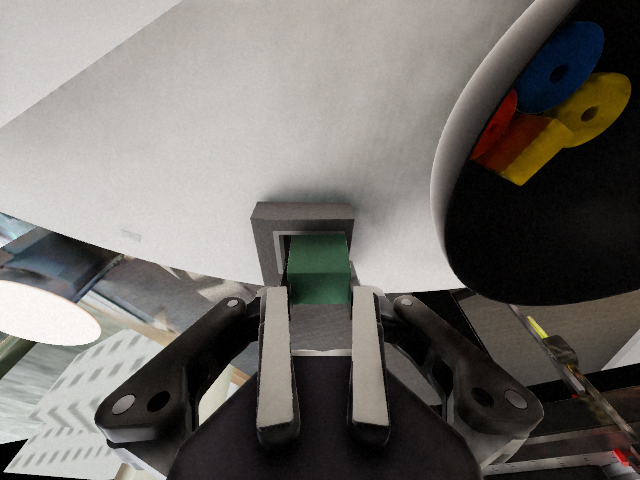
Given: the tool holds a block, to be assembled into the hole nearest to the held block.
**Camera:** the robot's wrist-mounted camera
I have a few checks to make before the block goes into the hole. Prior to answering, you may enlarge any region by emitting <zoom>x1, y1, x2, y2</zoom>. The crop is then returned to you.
<zoom>230, 190, 390, 350</zoom>
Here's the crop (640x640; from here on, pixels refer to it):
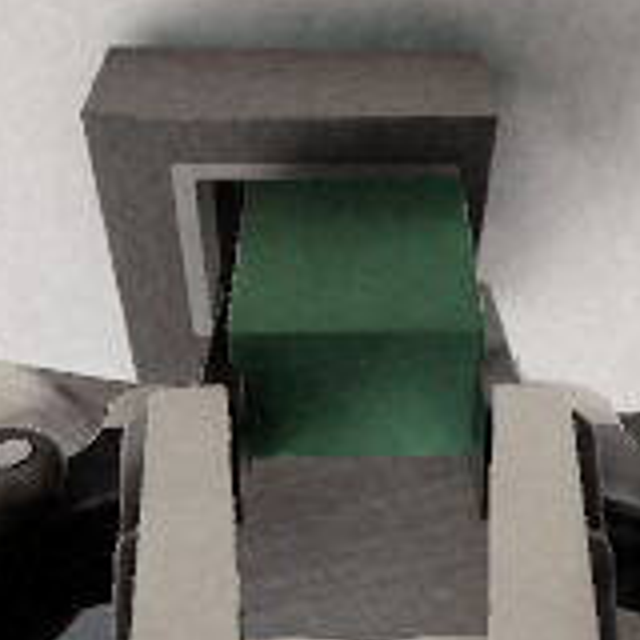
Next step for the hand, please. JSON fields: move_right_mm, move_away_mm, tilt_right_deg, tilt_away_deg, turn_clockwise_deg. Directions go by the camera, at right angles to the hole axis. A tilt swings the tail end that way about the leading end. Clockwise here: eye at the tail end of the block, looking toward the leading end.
{"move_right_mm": -6.8, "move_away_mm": 4.8, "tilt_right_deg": 0, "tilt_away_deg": -1, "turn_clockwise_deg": 2}
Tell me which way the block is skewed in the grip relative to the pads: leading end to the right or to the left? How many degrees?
0 deg
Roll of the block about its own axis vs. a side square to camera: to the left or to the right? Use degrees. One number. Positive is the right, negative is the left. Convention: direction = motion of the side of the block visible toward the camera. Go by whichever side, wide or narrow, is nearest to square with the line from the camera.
0
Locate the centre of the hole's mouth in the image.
[317, 257]
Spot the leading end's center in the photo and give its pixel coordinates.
[354, 241]
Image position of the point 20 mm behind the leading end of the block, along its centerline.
[355, 322]
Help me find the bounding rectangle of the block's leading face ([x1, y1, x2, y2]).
[245, 173, 460, 301]
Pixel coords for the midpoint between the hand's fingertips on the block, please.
[355, 323]
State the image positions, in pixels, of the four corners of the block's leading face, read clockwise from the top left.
[245, 176], [460, 173], [449, 298], [259, 301]
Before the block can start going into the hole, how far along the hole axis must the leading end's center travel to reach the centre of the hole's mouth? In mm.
0.9 mm
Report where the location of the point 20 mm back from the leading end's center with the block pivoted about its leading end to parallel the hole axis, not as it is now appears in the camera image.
[355, 320]
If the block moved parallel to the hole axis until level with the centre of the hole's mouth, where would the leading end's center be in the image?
[354, 238]
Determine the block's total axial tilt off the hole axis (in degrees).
1
